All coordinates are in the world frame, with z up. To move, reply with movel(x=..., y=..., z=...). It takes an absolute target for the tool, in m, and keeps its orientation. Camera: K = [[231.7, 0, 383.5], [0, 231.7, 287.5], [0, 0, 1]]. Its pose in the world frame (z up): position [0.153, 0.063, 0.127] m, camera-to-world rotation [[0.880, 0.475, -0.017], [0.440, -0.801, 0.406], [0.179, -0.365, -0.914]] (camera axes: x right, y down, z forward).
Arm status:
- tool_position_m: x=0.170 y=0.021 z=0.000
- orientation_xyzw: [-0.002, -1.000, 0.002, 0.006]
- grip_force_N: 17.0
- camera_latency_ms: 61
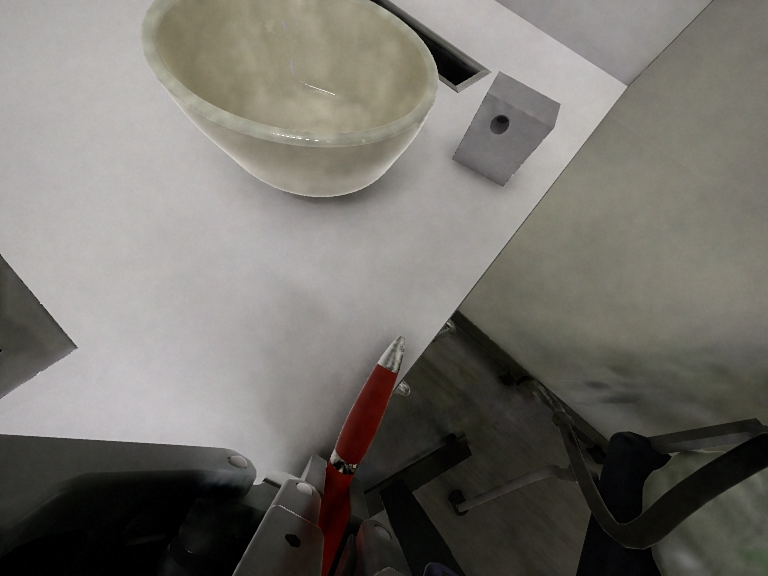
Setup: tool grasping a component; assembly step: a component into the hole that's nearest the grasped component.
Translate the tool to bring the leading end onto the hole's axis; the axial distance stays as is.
movel(x=0.168, y=0.021, z=0.012)

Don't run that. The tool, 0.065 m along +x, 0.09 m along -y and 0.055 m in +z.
movel(x=0.235, y=-0.069, z=0.055)
